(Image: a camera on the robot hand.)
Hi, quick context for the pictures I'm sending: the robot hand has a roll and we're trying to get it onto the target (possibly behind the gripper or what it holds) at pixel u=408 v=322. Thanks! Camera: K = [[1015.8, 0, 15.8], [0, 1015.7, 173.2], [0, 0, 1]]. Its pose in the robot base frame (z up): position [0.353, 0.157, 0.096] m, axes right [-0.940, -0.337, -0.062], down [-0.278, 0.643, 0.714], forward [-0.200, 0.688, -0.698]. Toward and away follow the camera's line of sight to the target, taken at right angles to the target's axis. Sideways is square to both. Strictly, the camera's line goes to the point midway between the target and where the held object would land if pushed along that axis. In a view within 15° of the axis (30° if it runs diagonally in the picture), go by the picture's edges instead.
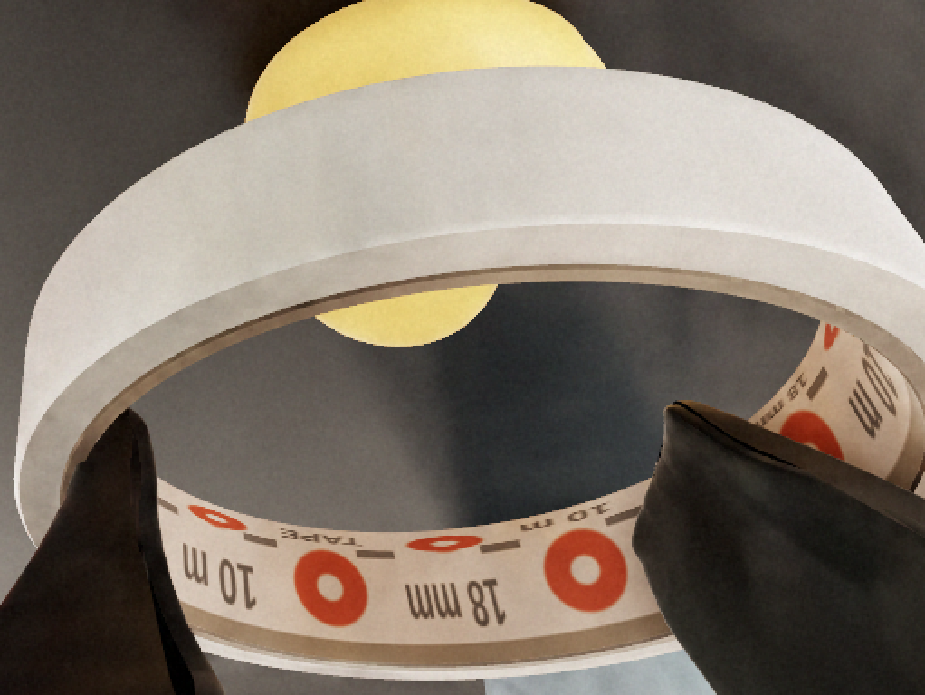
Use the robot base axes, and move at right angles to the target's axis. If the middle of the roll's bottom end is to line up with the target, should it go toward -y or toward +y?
+y
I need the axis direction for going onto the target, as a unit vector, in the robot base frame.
[0.00, 0.00, -1.00]
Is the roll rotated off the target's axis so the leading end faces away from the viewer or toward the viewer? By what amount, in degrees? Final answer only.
Away, 1°
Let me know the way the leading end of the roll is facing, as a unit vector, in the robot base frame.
[-0.02, 0.01, -1.00]
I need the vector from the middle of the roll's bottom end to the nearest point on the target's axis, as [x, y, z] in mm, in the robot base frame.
[-2.5, 2.7, 0.0]
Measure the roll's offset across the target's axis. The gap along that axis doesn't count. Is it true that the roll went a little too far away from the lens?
No
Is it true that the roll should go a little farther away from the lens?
Yes
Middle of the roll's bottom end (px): (421, 371)
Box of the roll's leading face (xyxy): [28, 55, 903, 550]
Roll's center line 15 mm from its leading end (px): (451, 494)
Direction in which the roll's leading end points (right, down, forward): [0.08, -0.70, 0.71]
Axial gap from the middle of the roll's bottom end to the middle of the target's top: 9 mm
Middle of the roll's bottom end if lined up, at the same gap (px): (425, 388)
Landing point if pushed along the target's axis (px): (404, 304)
